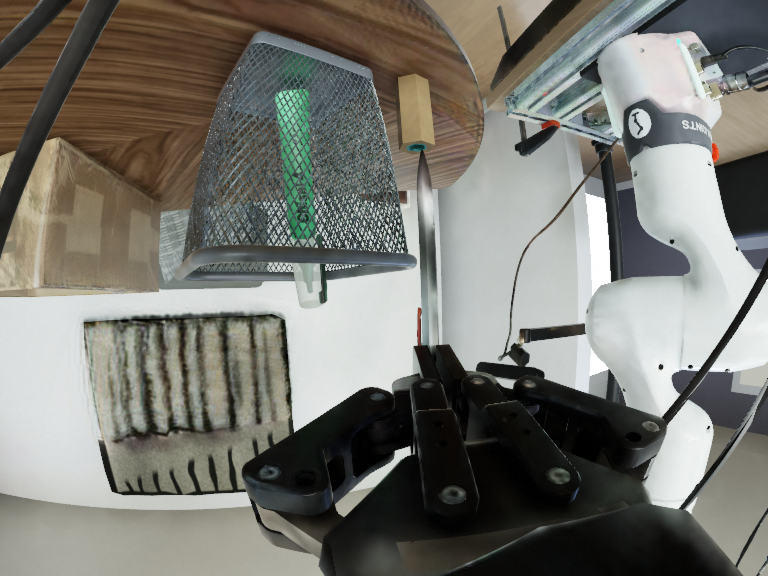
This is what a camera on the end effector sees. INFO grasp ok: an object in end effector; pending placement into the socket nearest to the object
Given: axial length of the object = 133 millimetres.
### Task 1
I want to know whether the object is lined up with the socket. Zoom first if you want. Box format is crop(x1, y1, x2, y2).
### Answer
crop(360, 120, 460, 220)
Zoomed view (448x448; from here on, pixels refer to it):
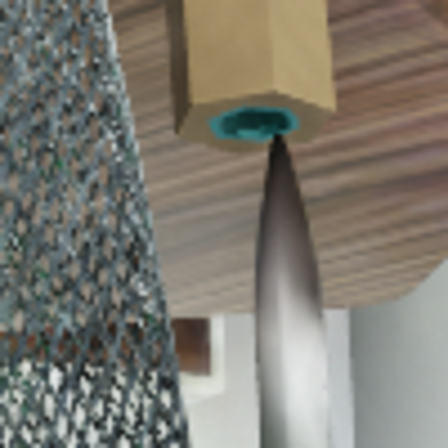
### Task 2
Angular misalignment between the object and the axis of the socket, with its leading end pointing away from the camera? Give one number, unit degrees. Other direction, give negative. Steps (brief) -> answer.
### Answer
If it were straight, the object would be seen about 67° from end-on
It's seen about 62° from end-on
Its tail end leans 67 - 62 = 5° closer to the camera, so its leading end points farther from the camera
=> +5
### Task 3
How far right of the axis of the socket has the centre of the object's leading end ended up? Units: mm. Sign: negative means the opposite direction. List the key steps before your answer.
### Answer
Leading end at (278, 136), socket at (254, 124)
Gap along the axis ≈ 2.2 mm
Pushed straight in, it lands at (276, 120)
Its miss has a component of 22.8 px right
Scale that way ≈ 8.25 px/mm
Offset = 22.8 / 8.25 = 2.8 mm
=> +2.8
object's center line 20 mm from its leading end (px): (288, 286)
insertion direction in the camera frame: [-0.05, -1.00, 0.01]
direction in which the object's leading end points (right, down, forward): [-0.02, -0.99, 0.11]
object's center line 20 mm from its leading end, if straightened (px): (290, 291)
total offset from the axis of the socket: 2.9 mm
